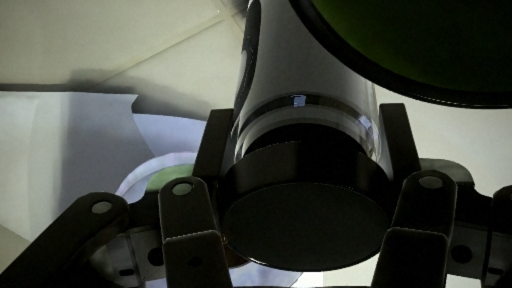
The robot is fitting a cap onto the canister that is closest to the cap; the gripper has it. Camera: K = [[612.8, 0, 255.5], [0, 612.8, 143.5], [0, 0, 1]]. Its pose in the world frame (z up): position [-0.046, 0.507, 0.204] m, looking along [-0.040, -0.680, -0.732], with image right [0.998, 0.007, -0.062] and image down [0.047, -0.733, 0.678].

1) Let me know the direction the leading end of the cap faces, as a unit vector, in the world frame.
[-0.01, 0.14, -0.99]
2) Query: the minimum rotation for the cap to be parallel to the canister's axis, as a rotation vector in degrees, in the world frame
[-8, -1, 0]
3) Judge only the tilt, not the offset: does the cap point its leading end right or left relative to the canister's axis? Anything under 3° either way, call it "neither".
neither
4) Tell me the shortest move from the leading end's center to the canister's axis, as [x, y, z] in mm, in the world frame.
[-0.2, 0.5, 0.0]
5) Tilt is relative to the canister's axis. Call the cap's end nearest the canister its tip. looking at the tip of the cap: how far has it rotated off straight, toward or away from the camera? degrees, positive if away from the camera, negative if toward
-8°
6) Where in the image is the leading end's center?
[305, 193]
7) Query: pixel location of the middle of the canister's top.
[305, 158]
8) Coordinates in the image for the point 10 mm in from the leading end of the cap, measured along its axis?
[305, 225]
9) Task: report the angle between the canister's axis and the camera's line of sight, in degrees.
44°
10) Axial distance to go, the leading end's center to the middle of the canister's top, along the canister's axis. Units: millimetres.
13 mm
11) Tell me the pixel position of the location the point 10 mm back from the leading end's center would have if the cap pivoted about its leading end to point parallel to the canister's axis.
[305, 222]
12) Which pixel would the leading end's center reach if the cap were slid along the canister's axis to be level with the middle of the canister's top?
[305, 159]
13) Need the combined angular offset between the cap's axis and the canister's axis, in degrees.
8°
